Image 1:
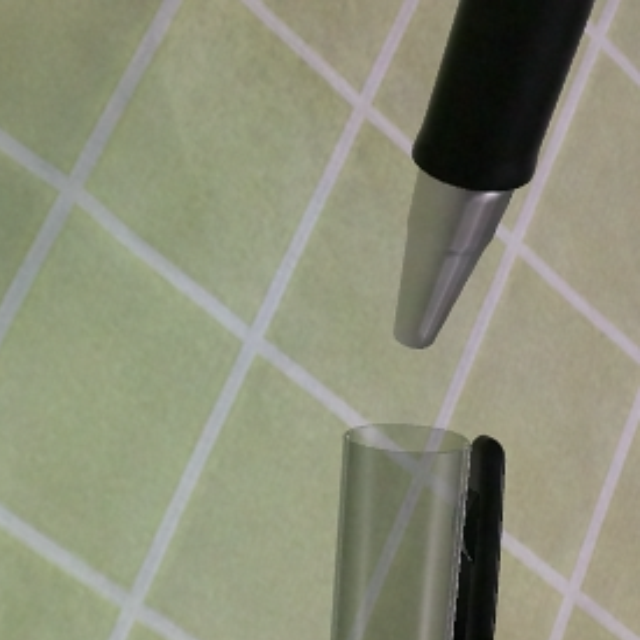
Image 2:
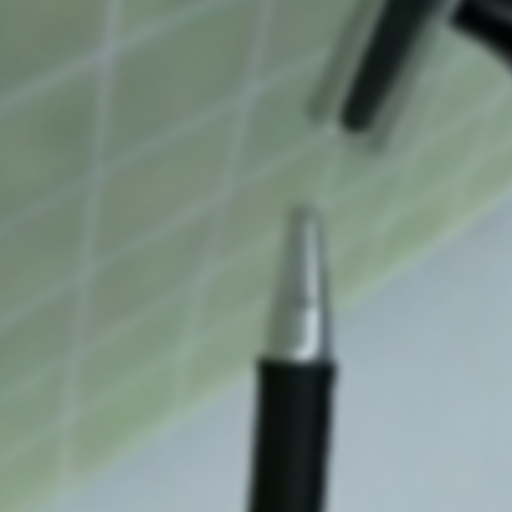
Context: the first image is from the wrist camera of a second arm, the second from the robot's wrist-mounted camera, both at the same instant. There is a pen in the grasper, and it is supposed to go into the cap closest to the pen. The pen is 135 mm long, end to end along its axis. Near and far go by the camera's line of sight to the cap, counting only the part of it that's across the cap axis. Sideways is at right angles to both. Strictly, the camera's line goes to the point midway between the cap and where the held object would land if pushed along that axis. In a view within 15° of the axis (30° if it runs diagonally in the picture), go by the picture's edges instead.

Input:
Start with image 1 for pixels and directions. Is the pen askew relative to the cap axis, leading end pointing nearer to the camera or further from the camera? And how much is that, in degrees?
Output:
Further, 22°
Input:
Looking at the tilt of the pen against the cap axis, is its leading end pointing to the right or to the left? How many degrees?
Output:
Left, 11°
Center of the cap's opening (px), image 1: (406, 438)
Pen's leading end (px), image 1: (412, 339)
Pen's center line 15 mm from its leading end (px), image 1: (469, 169)
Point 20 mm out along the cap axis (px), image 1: (426, 187)
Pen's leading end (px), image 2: (303, 205)
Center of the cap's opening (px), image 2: (341, 137)
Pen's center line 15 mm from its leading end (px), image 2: (297, 355)
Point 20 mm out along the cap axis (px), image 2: (253, 313)
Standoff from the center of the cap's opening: 8.0 mm
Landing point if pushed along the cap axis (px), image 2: (337, 135)
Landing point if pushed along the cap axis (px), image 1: (404, 436)
